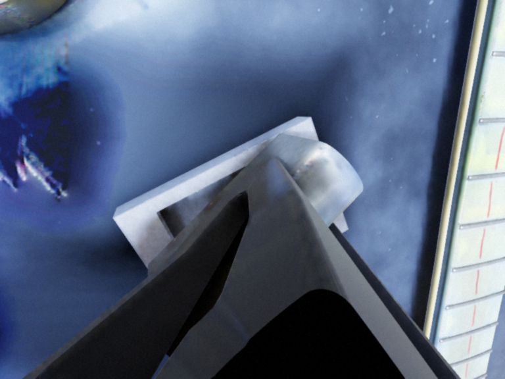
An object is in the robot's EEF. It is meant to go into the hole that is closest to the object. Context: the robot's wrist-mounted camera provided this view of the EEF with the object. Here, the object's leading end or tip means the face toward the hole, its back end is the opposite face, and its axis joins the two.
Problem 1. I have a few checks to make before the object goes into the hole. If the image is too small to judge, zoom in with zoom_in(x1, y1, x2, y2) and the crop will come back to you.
zoom_in(60, 30, 370, 340)
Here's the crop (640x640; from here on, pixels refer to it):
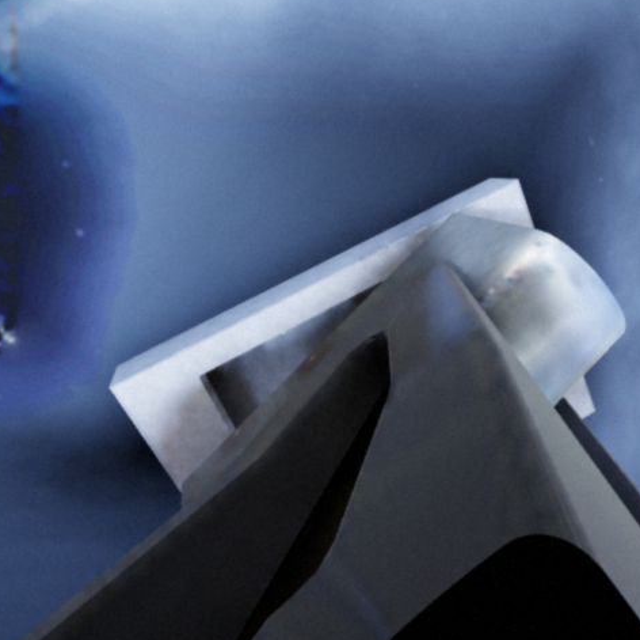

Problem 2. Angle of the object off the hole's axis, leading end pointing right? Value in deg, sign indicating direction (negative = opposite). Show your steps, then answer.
Leading end at [356, 383]
10 mm back along its center line: [372, 405]
If it were straight, that would be at [372, 404]
The difference has a component of 0.3 px left
At about 6.2 px/mm, that's 0.3 / 6.2 = 0.0 mm
Its back end leans asin(0.0 / 10) = 0° that way
Final answer: 0

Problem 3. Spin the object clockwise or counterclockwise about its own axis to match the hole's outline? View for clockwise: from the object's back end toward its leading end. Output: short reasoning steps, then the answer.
Across its leading end, its midline runs from [225, 516] to [485, 254]
Matched to the hole, that would run from [185, 476] to [511, 299]
So it's rolled about 18° counterclockwise
Final answer: Clockwise

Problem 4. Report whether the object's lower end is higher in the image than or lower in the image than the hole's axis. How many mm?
1.4 mm higher

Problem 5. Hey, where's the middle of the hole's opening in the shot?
[358, 346]

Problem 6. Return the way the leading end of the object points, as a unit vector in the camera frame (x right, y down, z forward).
[-0.31, -0.26, 0.92]

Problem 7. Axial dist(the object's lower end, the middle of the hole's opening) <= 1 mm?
No

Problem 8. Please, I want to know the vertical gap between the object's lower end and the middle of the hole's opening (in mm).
26.4

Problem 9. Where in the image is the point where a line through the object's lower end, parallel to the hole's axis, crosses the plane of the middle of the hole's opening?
[325, 343]

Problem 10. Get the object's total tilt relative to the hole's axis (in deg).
1
